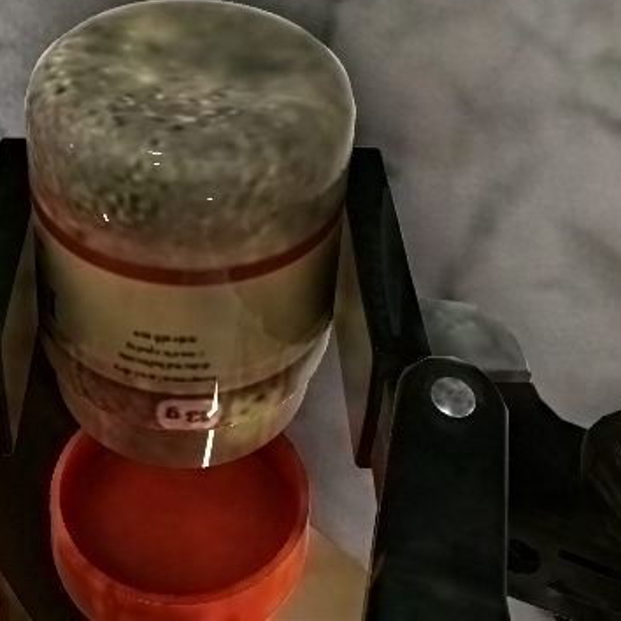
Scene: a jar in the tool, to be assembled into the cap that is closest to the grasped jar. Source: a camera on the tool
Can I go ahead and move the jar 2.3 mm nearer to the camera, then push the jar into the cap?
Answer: Not yet. That move goes the wrong way. Tilt the jar's back end 7° further from the camera, pivoting on its leading end. Shift the jar 2.3 mm further from the camera. Then guide it straight in.

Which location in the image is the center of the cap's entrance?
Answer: [180, 482]

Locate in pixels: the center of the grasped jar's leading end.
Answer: [182, 353]

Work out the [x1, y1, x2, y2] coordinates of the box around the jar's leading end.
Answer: [56, 263, 308, 468]

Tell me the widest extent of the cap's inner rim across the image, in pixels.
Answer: 243 px

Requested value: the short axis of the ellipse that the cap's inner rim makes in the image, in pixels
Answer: 201 px

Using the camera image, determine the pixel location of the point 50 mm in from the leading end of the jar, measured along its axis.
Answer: [192, 80]

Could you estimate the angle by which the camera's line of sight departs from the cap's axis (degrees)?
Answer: 44°

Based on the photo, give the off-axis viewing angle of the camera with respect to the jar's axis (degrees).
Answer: 43°

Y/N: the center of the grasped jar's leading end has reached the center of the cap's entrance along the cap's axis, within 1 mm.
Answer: no

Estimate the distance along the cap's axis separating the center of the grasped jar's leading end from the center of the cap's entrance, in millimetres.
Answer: 27.5 mm
